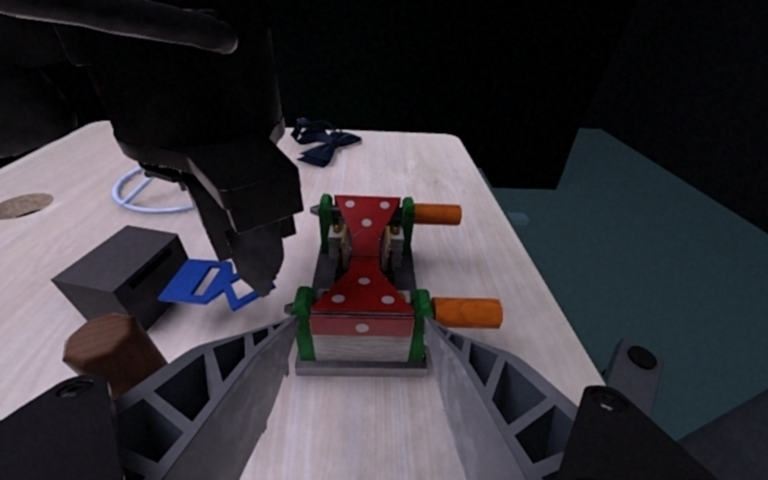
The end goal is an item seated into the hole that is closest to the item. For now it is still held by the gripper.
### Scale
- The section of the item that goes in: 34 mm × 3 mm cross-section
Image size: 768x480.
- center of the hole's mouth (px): (152, 267)
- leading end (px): (174, 278)
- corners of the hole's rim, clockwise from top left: (128, 283), (169, 247), (172, 253), (132, 290)
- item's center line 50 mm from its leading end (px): (239, 283)
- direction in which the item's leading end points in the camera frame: [-0.98, -0.04, 0.20]
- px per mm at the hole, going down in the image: 1.5

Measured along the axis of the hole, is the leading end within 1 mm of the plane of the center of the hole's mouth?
no
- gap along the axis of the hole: 18.6 mm
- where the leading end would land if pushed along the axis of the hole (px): (150, 274)

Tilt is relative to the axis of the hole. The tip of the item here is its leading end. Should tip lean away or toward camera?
toward

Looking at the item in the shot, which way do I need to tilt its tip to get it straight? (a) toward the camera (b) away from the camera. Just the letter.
a

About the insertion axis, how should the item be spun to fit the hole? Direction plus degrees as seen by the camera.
CW 7.9°

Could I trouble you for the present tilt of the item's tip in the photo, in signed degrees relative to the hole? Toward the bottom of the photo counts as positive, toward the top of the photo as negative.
+5.2°

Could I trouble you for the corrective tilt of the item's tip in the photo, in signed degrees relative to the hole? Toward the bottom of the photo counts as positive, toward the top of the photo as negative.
-5.2°

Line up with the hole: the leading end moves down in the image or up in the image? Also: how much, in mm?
up, 4.6 mm

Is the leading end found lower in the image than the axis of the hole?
yes
